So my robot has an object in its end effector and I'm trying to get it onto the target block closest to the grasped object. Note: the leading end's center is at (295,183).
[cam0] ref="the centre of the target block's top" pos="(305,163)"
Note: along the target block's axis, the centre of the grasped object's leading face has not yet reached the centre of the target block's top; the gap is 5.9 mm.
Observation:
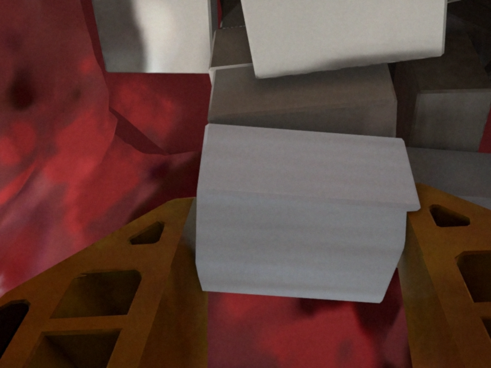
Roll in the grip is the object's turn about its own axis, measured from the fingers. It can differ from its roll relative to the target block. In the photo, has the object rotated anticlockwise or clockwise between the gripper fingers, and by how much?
It has rotated 12° clockwise between the fingers.

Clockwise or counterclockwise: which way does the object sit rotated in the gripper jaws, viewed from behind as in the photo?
Clockwise

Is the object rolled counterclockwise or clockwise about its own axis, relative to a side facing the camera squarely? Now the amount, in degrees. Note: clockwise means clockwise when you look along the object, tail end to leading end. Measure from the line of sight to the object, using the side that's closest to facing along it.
clockwise, 9°

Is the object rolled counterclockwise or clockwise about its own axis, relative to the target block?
clockwise

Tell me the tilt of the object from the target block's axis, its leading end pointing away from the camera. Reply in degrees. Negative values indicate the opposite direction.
-1

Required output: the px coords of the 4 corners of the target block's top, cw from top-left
(205,117), (398,99), (394,204), (228,216)

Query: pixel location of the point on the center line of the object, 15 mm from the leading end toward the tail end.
(297,242)

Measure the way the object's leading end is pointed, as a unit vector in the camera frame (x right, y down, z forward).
[0.03, -0.70, 0.72]

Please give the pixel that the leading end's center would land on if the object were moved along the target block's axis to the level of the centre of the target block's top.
(294,162)
